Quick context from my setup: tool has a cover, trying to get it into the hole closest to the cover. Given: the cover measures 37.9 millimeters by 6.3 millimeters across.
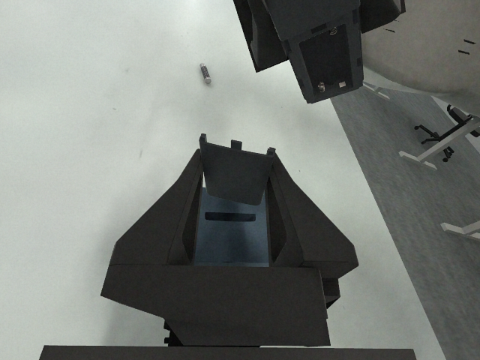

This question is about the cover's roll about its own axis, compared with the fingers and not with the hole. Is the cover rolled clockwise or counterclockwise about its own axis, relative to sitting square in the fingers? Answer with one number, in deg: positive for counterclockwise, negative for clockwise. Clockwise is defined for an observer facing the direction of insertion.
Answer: -12
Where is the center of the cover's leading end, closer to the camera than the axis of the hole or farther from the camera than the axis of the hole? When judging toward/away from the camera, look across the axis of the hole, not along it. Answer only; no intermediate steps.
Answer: Farther
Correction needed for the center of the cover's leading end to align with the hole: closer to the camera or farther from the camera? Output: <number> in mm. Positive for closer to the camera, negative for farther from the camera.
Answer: 3.9
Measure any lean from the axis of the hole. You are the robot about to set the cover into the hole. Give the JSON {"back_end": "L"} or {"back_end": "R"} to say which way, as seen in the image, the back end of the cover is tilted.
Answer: {"back_end": "L"}
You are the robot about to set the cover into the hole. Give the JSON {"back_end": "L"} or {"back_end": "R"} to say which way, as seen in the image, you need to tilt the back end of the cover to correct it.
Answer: {"back_end": "R"}
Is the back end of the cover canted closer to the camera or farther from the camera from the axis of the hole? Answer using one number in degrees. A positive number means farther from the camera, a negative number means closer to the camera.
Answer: -2
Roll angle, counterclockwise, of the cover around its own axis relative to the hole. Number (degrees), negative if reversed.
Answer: -13
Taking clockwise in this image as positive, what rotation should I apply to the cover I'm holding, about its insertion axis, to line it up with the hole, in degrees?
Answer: -13°
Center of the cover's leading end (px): (233, 198)
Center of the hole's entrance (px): (230, 217)
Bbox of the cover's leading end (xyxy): [208, 189, 259, 206]
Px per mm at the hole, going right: 1.3
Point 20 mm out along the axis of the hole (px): (233, 205)
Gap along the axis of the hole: 23.4 mm
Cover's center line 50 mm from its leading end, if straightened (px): (244, 153)
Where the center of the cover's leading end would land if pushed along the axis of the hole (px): (230, 212)
